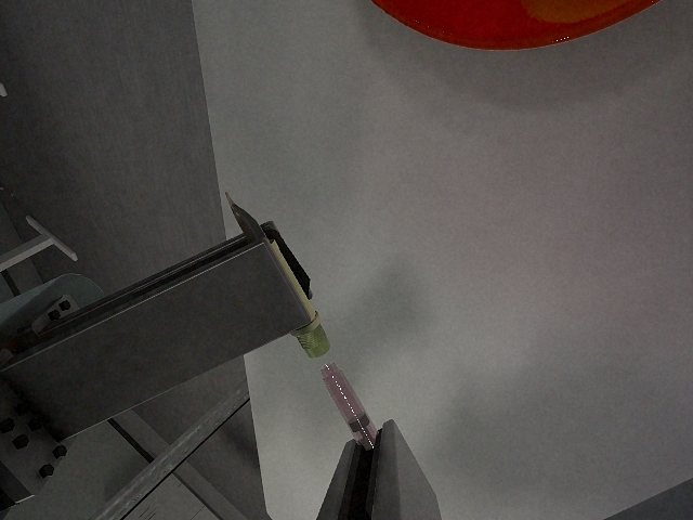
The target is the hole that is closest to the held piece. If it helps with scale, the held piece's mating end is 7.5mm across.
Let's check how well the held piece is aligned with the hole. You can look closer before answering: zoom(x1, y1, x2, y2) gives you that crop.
zoom(290, 340, 420, 470)
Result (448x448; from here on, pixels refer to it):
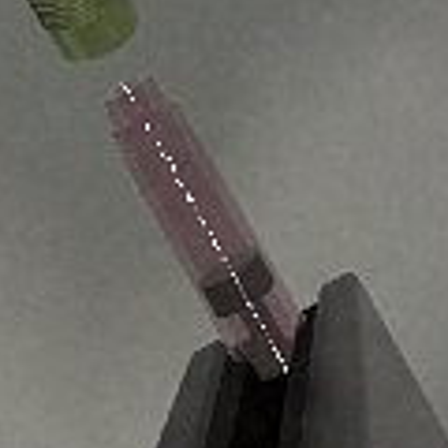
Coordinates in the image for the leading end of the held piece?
(125, 86)
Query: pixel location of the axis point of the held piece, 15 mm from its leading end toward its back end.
(203, 223)
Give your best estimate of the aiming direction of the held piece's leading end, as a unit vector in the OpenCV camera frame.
[-0.50, -0.87, 0.01]
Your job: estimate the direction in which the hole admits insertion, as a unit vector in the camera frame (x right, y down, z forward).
[-0.42, -0.85, -0.33]
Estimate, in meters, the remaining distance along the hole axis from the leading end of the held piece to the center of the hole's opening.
0.0031 m
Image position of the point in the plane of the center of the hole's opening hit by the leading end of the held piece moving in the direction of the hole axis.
(111, 61)
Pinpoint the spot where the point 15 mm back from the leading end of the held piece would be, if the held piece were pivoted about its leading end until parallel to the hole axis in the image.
(191, 205)
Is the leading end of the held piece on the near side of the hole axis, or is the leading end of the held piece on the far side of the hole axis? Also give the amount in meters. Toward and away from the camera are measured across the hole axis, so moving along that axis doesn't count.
0.0054 m to the near side
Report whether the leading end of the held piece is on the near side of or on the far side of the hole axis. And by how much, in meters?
0.0054 m to the near side
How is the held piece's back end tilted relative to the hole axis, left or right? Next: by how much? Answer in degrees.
1° right
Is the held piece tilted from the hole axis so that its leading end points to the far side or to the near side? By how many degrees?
20° to the far side
